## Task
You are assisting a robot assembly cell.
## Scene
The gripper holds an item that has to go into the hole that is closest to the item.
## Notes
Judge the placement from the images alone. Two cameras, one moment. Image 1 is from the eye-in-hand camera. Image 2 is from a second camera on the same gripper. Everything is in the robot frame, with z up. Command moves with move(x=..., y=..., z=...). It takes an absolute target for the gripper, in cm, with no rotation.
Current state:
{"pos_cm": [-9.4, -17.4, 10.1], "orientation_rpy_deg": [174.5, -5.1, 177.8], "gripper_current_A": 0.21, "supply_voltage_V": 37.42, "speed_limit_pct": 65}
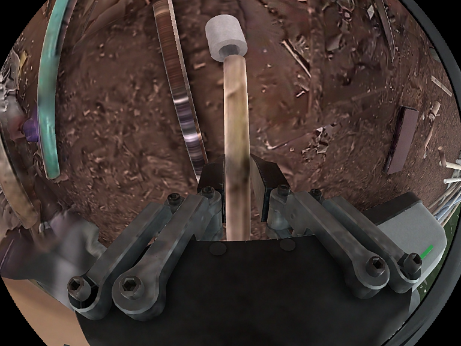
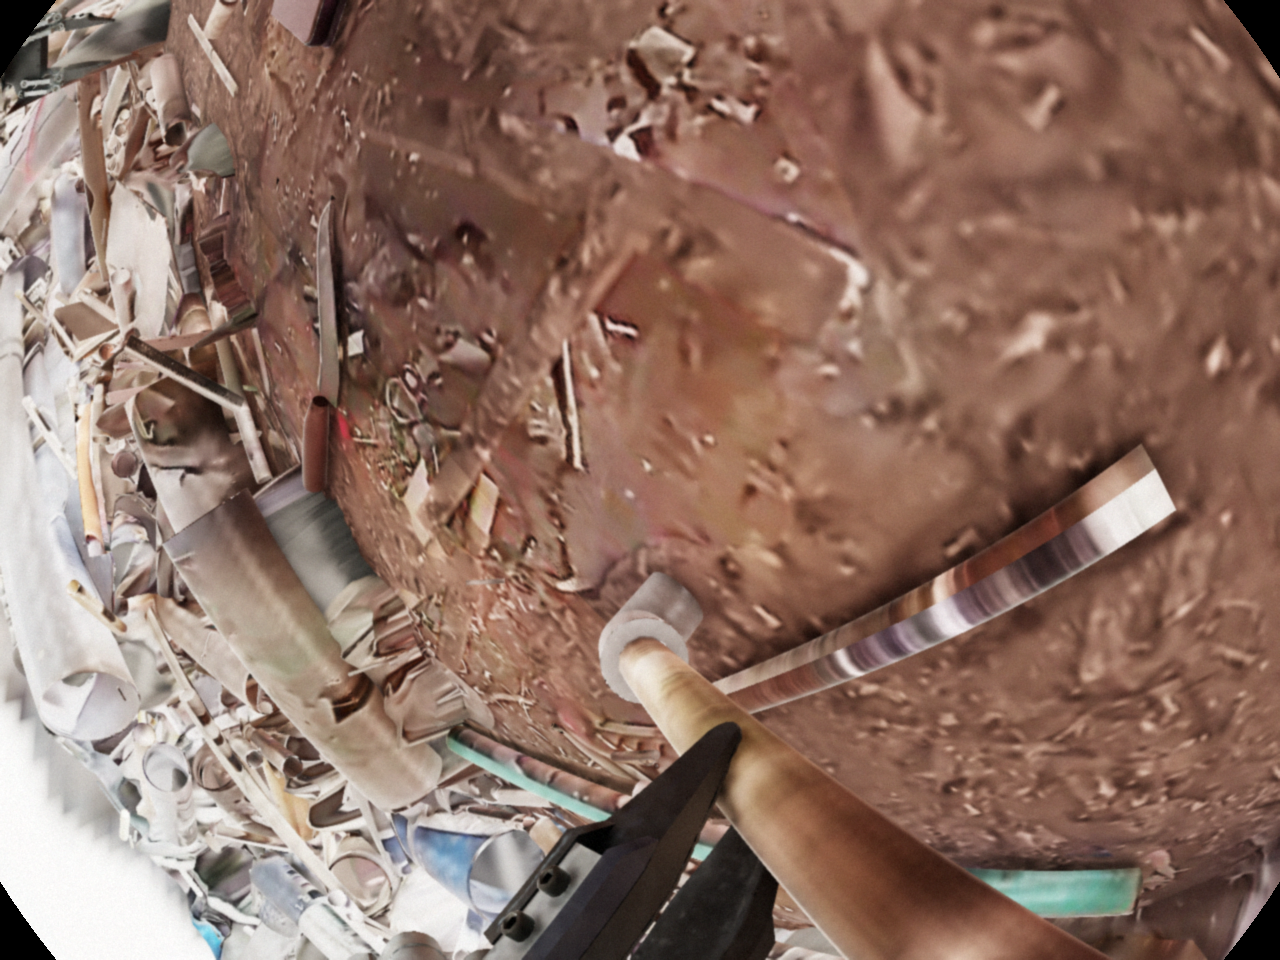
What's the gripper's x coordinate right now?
-9.4
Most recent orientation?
[174.5, -5.1, 177.8]
